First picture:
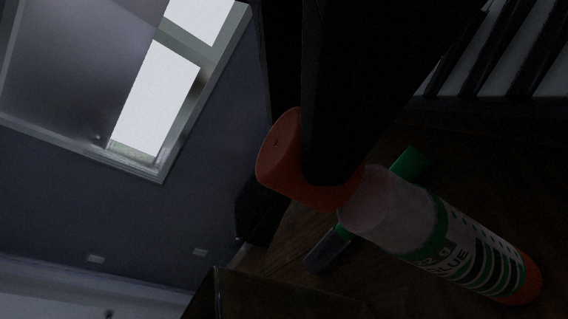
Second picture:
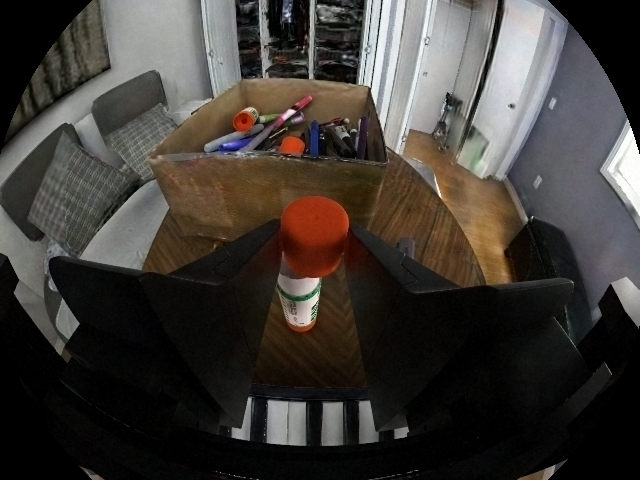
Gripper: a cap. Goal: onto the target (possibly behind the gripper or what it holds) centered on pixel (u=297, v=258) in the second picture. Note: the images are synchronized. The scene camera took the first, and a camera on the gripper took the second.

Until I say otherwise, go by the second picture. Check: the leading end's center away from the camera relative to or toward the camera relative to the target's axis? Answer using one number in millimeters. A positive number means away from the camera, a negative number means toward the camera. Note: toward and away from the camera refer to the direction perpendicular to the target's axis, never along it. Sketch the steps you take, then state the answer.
The second picture: leading end at (312, 252), target at (297, 258)
The first picture: leading end at (334, 174), target at (362, 196)
Let g be the gap along the axis, d the offset away from the second picture's camera, and s the offset to the right in the second picture
s ≈ 7.2 mm
In the second picture it looks 2.1 mm out along the axis: 0.53 g + 0.85 d - 0.05 s = 2.1
In the first picture it looks 10.7 mm out along the axis: 0.74 g - 0.01 d + 0.67 s = 10.7
Solving: g = 7.9 mm, d = -2.0 mm
Answer: -2.0
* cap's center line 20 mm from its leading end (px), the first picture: (284, 147)
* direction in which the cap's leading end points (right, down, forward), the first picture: [0.82, 0.43, 0.39]
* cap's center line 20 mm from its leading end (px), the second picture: (314, 223)
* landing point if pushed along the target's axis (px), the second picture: (312, 261)
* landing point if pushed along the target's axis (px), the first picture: (351, 184)
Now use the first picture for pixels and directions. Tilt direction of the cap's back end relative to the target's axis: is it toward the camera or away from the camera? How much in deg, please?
0°
